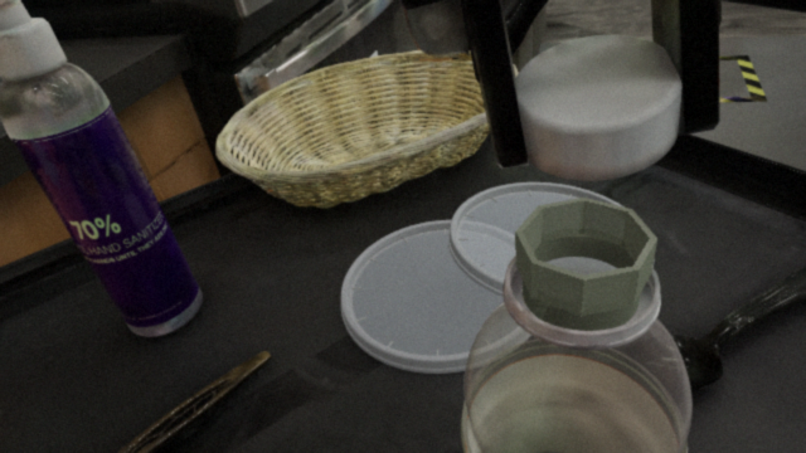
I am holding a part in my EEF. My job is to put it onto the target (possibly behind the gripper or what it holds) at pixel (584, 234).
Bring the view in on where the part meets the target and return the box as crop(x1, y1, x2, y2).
crop(490, 40, 800, 350)
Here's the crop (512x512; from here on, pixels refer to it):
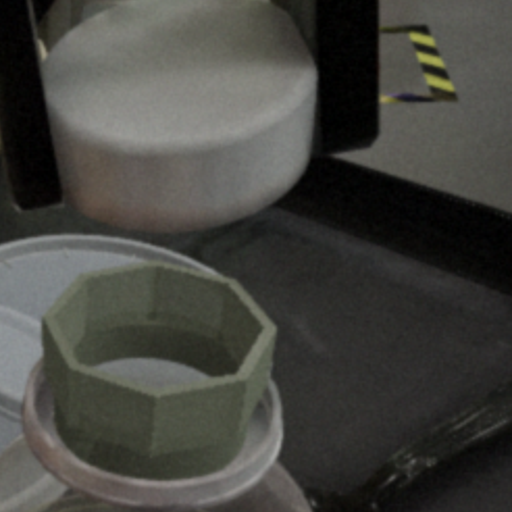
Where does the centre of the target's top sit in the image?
(155, 321)
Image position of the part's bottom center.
(173, 146)
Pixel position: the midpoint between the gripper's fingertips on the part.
(177, 166)
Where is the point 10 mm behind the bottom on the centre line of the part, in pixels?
(171, 86)
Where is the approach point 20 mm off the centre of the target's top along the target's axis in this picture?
(165, 187)
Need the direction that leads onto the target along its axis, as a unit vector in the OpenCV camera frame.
[0.14, 0.80, 0.59]
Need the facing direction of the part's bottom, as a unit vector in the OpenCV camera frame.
[0.27, 0.65, 0.71]
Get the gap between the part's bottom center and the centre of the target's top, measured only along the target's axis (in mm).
15 mm
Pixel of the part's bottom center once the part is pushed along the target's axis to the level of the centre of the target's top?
(165, 239)
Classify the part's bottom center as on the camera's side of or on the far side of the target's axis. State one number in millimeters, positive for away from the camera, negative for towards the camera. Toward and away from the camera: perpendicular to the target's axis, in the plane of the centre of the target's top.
20
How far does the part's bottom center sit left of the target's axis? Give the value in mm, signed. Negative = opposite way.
-1
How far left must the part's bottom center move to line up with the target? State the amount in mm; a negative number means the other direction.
1
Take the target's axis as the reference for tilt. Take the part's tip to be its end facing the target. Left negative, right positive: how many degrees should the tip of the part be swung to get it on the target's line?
-4.5°
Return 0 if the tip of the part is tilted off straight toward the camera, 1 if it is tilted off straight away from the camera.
1
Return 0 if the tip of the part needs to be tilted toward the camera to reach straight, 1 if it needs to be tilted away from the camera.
0
